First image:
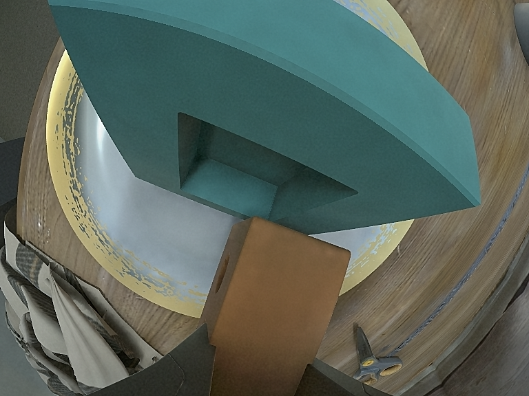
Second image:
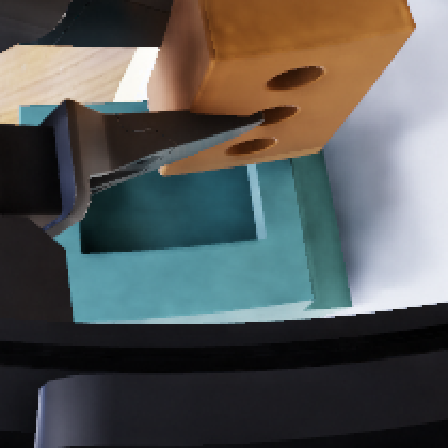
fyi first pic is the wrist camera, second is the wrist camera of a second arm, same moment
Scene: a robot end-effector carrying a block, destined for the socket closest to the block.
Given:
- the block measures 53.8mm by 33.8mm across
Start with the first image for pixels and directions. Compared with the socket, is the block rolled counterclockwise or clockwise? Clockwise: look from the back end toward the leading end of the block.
counterclockwise

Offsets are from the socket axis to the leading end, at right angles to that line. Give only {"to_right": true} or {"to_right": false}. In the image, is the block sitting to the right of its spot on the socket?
{"to_right": true}

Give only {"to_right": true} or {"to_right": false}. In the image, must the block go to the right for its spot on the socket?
{"to_right": false}

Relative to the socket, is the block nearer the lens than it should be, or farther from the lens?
Farther

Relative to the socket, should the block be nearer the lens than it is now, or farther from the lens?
Nearer

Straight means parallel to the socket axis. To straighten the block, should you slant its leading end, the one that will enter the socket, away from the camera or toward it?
away

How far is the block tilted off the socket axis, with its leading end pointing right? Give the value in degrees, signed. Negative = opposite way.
2
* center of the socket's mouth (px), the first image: (240, 190)
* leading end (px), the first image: (280, 235)
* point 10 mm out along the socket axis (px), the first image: (229, 222)
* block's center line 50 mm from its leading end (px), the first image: (240, 348)
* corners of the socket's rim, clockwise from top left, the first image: (177, 110), (360, 192), (266, 222), (180, 189)
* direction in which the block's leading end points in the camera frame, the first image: [0.32, -0.92, 0.23]
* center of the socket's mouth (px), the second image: (169, 196)
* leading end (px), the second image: (231, 122)
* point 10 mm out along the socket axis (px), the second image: (171, 187)
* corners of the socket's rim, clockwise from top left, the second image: (76, 150), (251, 137), (266, 238), (80, 253)
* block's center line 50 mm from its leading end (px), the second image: (263, 65)
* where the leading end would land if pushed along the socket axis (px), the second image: (230, 126)
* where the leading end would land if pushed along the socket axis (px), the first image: (283, 225)
